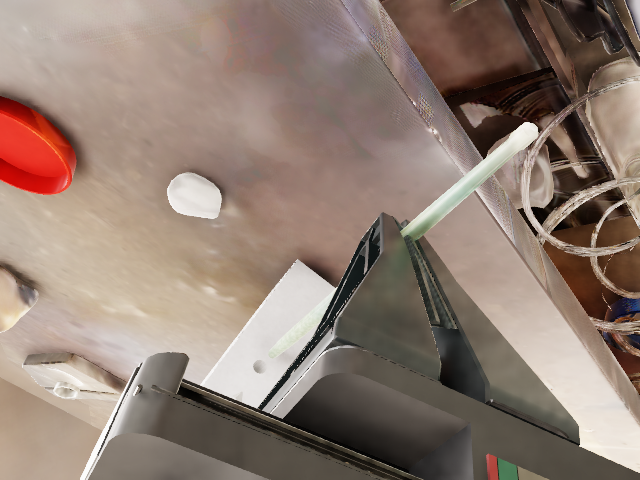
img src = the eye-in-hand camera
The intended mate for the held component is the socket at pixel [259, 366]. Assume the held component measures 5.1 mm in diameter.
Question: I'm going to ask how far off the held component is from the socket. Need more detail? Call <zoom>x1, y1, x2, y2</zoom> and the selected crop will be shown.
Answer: <zoom>230, 300, 330, 400</zoom>
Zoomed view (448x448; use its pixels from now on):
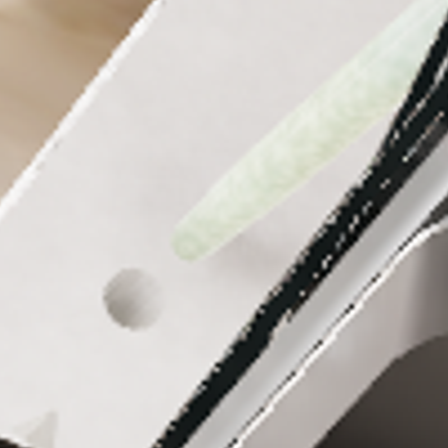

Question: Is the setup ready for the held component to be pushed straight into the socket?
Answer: Not yet. Shift the held component 3.9 mm to the left and 4.7 mm toward the bottom of the picture. Then push it straight in.

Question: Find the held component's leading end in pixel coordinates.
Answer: (187, 244)

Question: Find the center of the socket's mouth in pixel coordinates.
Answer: (134, 299)

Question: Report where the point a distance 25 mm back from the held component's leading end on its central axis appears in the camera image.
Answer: (284, 160)

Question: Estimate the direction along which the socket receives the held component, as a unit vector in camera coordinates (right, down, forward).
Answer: [-0.38, 0.45, 0.81]

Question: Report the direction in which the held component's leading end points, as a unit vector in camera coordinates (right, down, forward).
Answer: [-0.39, 0.44, 0.81]

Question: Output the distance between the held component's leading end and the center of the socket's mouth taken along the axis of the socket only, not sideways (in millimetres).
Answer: 3.3 mm

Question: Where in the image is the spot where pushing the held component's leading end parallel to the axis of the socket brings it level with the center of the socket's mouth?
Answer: (176, 254)
